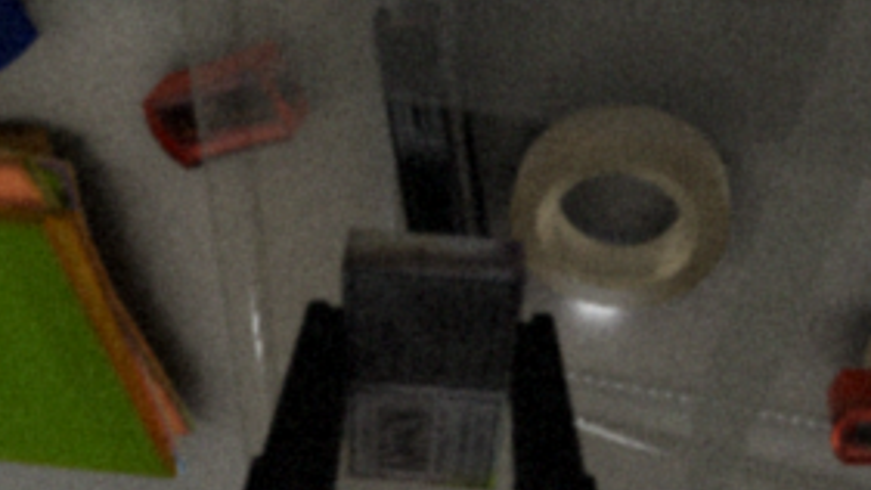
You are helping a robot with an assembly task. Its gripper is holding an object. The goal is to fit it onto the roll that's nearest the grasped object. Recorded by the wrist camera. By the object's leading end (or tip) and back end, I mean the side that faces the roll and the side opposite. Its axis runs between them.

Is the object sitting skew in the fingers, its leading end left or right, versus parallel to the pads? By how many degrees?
Right, 2°
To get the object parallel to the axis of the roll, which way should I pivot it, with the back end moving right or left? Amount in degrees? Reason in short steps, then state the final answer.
Leading end at [429, 349]
10 mm back along its center line: [425, 388]
If it were straight, that would be at [416, 389]
The difference has a component of 8.6 px right
At about 5.77 px/mm, that's 8.6 / 5.77 = 1.5 mm
Its back end leans asin(1.5 / 10) = 9° that way, so its leading end points left
=> Left, 9°
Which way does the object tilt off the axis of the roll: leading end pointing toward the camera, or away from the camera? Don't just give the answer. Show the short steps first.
Leading end at [429, 349]
10 mm back along its center line: [425, 388]
If it were straight, that would be at [416, 389]
The difference has a component of 2.7 px toward the camera
At about 3.79 px/mm, that's 2.7 / 3.79 = 0.7 mm
Its back end leans asin(0.7 / 10) = 4° that way, so its leading end points away from the camera
=> Away
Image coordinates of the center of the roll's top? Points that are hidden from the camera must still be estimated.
[615, 229]
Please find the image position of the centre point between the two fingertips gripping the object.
[428, 344]
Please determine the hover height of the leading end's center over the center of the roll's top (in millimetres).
48.0 mm
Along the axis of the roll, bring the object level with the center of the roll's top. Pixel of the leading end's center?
[477, 194]
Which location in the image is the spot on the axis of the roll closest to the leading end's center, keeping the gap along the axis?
[595, 393]
